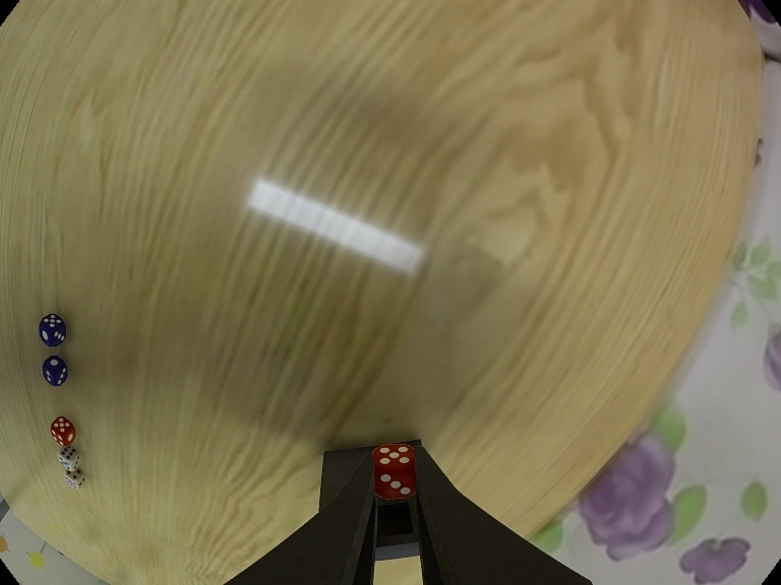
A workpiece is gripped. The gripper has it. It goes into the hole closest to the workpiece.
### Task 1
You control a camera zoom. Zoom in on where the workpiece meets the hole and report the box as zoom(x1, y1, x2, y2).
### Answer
zoom(340, 420, 460, 540)
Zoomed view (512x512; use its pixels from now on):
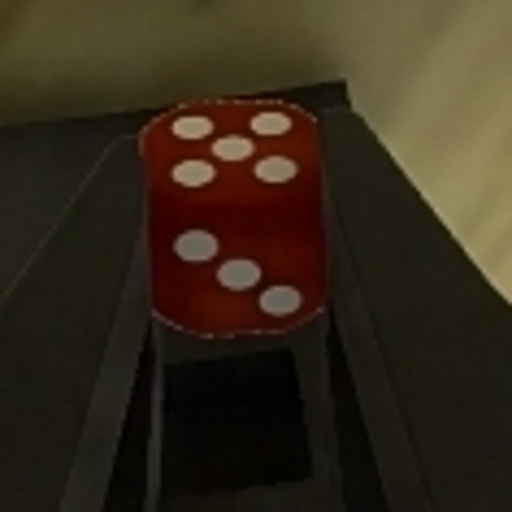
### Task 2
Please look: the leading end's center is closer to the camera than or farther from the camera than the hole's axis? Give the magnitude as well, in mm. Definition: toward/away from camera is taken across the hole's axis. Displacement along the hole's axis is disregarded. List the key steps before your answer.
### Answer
Leading end at (237, 280), hole at (219, 422)
Gap along the axis ≈ 17.2 mm
Pushed straight in, it lands at (259, 391)
Its miss has a component of 23.0 px farther from the camera
Scale that way ≈ 9.08 px/mm
Offset = 23.0 / 9.08 = 2.5 mm
=> Farther, 2.5 mm
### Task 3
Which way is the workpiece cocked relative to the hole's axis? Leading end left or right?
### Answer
Left
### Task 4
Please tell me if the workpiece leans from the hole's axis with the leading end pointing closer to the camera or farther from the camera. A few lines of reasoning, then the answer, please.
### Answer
Leading end at (237, 280)
10 mm back along its center line: (234, 186)
If it were straight, that would be at (222, 203)
The difference has a component of 16.2 px farther from the camera
At about 9.63 px/mm, that's 16.2 / 9.63 = 1.7 mm
Its back end leans asin(1.7 / 10) = 10° that way, so its leading end points closer to the camera
=> Closer
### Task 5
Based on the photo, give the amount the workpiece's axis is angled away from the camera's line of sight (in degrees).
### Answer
48 deg
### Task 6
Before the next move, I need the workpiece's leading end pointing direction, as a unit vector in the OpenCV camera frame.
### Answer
[0.03, 0.99, 0.14]
